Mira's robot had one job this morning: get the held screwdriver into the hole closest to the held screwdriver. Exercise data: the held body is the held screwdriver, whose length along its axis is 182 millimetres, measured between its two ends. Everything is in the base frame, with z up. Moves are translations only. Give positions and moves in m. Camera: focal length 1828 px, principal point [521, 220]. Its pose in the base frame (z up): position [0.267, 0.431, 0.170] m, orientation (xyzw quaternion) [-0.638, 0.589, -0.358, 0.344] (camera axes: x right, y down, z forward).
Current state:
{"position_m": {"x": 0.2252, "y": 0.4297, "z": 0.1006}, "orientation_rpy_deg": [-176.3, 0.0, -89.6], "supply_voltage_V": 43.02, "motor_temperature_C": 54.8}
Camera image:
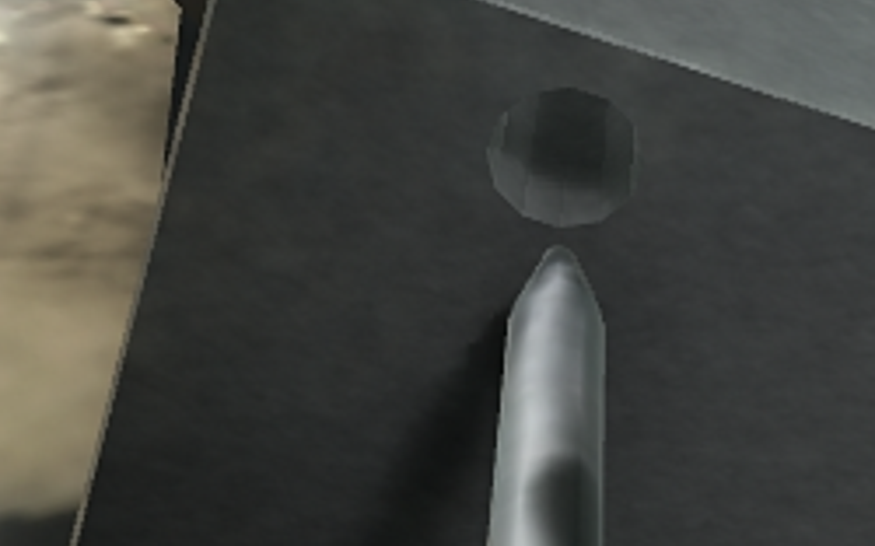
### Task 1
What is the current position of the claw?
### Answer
{"x": 0.2252, "y": 0.4297, "z": 0.1006}

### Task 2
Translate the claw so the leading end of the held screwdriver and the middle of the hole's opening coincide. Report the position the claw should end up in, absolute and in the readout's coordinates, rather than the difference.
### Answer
{"x": 0.2309, "y": 0.4298, "z": 0.1054}
